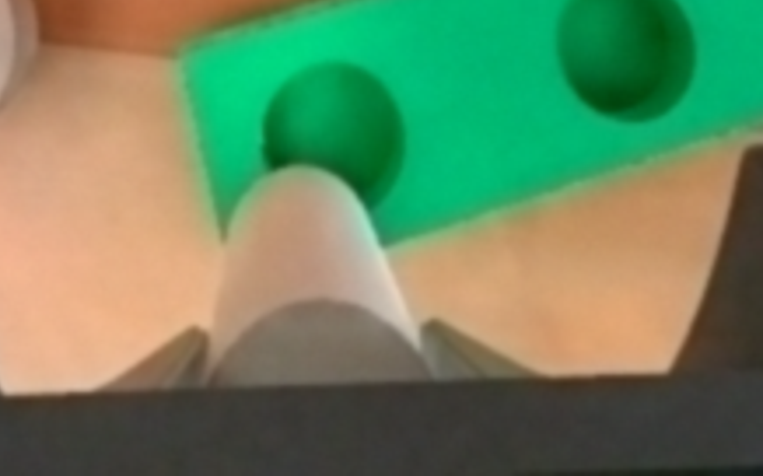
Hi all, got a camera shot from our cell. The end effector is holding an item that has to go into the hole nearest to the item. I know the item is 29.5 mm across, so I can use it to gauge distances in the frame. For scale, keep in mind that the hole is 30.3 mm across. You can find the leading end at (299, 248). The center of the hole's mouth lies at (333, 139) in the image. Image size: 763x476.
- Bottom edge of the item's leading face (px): (299, 335)
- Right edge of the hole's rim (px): (405, 139)
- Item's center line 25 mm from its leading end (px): (303, 284)
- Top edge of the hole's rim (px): (332, 60)
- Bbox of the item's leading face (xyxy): [226, 165, 373, 335]
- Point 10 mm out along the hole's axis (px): (335, 147)
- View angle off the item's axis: 13°
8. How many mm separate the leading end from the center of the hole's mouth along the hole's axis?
Can't tell exactly from nearly end-on: probably 0 to 19 mm. A look from the side would settle it.
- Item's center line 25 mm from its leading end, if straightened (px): (302, 287)
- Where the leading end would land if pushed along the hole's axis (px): (299, 245)
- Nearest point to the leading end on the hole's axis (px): (333, 141)
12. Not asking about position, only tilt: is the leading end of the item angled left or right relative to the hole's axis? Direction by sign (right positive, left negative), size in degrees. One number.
-1
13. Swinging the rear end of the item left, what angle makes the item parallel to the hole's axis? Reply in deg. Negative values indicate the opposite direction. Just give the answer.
1
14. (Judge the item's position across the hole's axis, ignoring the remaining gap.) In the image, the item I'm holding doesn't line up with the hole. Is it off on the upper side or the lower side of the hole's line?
lower
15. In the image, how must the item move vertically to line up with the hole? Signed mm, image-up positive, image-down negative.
+19 mm
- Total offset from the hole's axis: 21 mm
